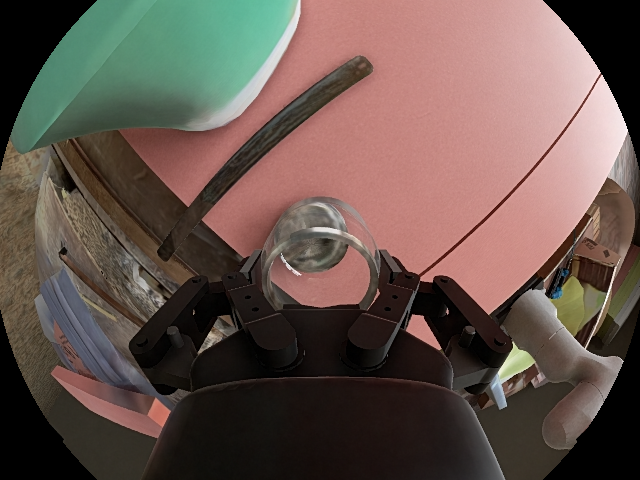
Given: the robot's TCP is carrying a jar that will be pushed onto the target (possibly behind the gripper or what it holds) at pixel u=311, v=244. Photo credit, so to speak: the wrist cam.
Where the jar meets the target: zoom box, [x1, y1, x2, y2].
[240, 150, 390, 300]
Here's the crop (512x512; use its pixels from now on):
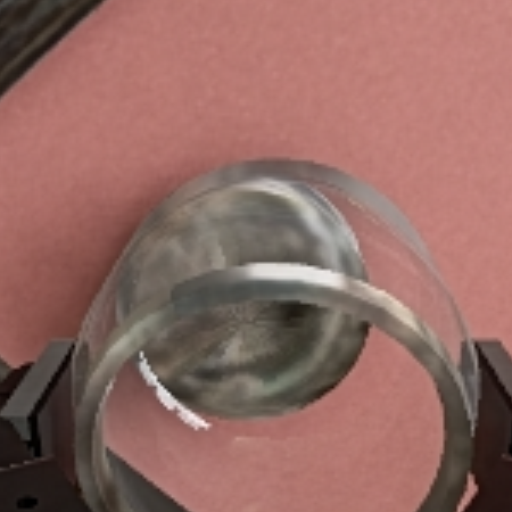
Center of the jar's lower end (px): (276, 315)
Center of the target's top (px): (242, 322)
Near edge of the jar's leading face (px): (279, 165)
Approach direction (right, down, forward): [-0.01, -0.43, 0.90]
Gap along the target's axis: 20 mm
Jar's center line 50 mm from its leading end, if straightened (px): (281, 440)
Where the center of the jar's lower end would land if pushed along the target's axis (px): (275, 281)

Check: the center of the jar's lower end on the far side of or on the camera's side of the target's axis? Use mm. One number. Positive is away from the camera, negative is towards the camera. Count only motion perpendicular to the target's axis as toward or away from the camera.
-12

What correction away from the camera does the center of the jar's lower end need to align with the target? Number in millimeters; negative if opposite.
12

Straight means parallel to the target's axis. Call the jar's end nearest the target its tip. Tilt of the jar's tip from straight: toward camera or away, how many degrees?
Away, 3°

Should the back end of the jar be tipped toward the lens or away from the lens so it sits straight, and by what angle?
Away from the lens, 3°

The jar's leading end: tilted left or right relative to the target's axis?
Right

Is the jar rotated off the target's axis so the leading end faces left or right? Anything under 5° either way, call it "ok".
ok
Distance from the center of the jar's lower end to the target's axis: 15 mm
